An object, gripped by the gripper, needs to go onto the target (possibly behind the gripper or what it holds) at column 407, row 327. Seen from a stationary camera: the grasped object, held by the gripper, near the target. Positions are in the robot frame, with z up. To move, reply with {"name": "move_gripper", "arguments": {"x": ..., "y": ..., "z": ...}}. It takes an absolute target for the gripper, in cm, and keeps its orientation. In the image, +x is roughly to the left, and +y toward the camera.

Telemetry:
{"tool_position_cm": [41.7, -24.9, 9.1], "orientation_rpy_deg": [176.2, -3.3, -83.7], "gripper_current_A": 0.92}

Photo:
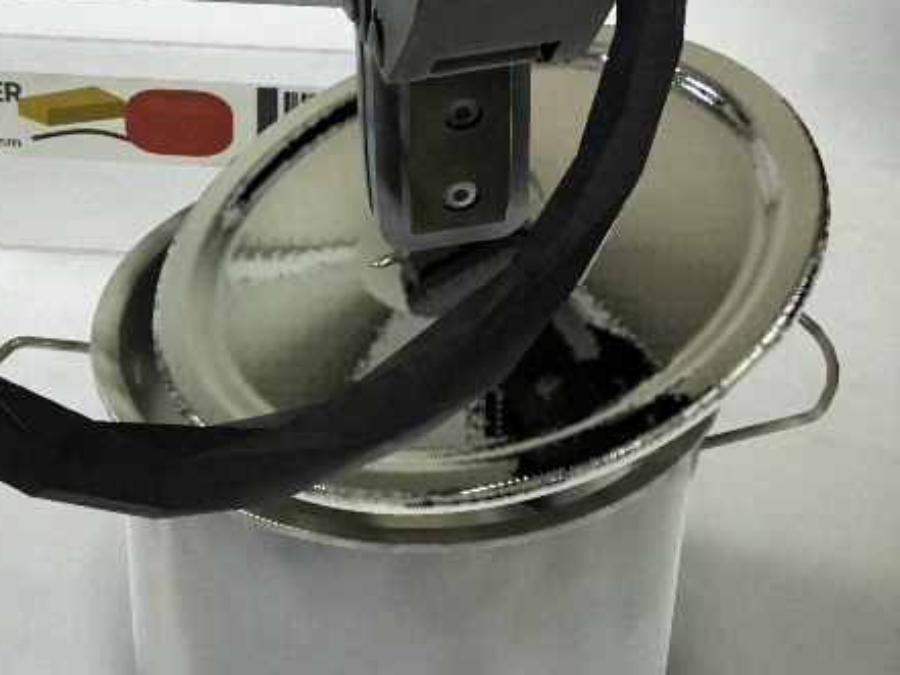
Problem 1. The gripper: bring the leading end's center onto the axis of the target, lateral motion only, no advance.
{"name": "move_gripper", "arguments": {"x": 42.7, "y": -25.3, "z": 9.1}}
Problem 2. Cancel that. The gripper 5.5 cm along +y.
{"name": "move_gripper", "arguments": {"x": 41.7, "y": -19.4, "z": 9.1}}
